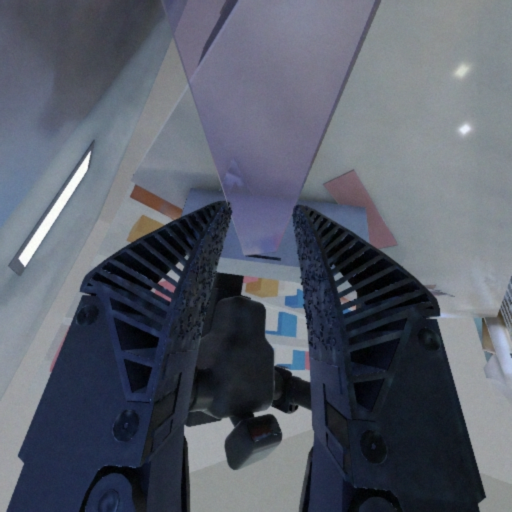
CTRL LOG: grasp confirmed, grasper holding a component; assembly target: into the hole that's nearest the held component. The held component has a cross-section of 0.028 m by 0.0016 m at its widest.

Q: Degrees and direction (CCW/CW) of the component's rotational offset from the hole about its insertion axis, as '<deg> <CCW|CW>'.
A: 15 CCW
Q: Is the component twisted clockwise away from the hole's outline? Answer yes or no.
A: No
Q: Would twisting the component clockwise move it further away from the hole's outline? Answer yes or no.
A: No
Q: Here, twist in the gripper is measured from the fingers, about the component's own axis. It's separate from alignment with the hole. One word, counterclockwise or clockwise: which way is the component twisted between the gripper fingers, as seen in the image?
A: counterclockwise
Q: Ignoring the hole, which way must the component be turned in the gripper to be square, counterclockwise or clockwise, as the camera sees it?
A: It must be turned clockwise in the gripper.
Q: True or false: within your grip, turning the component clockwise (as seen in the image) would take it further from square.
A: False
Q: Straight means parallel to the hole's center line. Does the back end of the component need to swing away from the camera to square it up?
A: Yes
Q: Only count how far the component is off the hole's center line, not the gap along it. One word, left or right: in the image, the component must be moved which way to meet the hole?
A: right
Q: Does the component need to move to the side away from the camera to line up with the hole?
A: Yes
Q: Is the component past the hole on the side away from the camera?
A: No
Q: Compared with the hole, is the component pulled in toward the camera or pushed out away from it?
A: Pulled in
